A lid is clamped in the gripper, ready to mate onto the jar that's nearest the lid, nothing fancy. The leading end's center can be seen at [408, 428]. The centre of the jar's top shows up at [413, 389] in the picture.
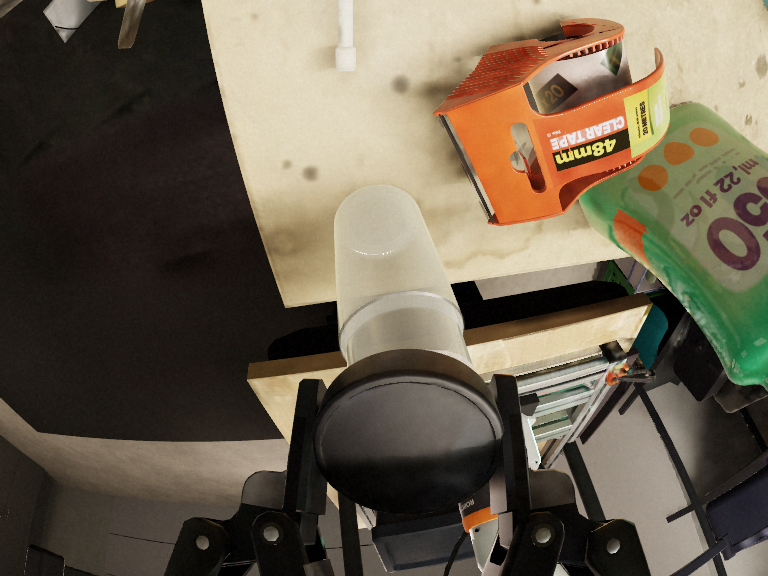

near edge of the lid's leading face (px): [397, 348]
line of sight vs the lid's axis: 38°
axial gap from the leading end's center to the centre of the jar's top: 16.1 mm
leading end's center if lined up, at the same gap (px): [422, 433]
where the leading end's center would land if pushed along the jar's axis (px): [399, 382]
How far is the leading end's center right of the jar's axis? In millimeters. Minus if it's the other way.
-3.8
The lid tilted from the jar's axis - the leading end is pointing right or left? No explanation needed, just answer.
right
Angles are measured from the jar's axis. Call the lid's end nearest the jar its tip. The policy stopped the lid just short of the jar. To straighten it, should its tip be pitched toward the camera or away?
Its tip should be pitched toward the camera.
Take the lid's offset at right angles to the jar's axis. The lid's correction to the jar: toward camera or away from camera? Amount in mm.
Away from camera, 5.8 mm.
